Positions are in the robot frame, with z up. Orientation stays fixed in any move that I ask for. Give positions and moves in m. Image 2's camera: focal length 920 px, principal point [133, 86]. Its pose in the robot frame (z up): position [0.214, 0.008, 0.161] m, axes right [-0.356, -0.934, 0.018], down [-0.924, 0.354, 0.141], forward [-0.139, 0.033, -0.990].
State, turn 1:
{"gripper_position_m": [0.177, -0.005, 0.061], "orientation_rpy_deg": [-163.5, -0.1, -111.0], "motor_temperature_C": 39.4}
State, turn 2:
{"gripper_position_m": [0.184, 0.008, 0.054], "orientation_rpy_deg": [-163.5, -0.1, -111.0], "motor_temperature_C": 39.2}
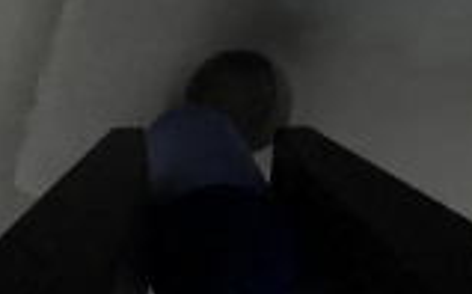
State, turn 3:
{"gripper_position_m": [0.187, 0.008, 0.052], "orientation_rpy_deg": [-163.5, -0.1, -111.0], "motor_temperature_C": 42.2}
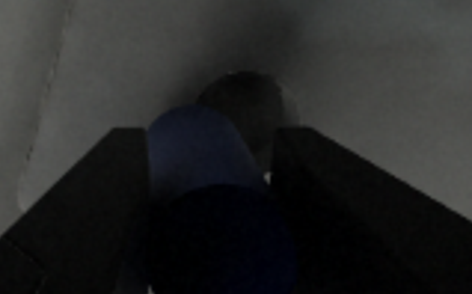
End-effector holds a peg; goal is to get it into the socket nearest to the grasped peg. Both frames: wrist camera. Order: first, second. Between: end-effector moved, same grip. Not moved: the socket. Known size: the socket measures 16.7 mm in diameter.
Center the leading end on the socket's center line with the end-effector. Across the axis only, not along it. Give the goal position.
[0.188, -0.002, 0.052]
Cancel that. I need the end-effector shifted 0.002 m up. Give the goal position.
[0.187, 0.008, 0.054]
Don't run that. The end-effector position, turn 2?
[0.184, 0.008, 0.054]
